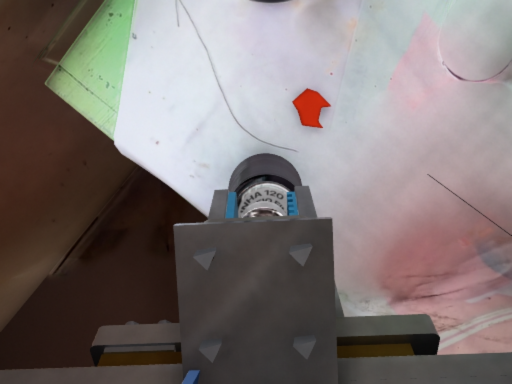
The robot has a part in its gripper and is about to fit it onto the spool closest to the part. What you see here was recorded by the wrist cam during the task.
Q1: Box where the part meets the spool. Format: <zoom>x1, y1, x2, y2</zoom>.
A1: <zoom>190, 150, 320, 280</zoom>
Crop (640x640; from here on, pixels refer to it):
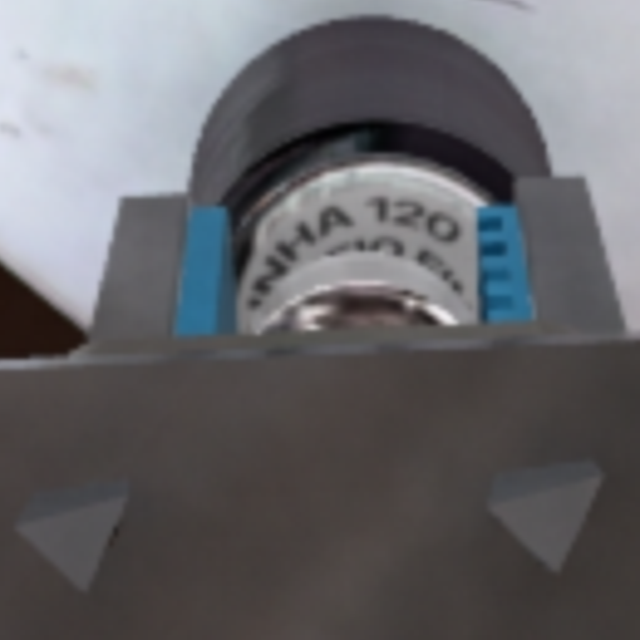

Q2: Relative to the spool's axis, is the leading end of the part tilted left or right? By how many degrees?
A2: Can't tell exactly from this view: somewhere between 6° left and 22° right. A closer look or another angle would help.

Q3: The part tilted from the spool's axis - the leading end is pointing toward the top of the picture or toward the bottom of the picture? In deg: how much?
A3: Can't tell exactly from this view: somewhere between 27° up and 2° down. I'd look again from closer, or from another side.

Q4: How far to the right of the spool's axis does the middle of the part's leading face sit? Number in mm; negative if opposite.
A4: -1.5

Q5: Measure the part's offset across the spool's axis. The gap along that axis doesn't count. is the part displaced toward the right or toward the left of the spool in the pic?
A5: toward the left

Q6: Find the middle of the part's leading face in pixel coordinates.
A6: (363, 363)

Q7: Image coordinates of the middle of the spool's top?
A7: (378, 331)

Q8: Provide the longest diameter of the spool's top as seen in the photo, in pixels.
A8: 345

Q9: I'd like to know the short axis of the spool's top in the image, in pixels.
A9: 336

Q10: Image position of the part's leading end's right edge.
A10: (486, 364)

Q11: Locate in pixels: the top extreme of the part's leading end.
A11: (363, 248)

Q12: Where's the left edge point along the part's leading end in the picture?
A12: (241, 362)

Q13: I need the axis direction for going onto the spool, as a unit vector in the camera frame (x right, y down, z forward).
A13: [0.01, -0.12, 0.99]

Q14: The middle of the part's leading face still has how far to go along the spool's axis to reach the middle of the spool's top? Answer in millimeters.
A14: Can't tell exactly when looking along the axis: roughly 0 to 21 mm. A look from the side would help.

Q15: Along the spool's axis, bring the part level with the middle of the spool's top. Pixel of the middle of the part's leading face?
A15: (361, 335)

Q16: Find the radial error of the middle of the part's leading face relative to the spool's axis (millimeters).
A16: 1.6
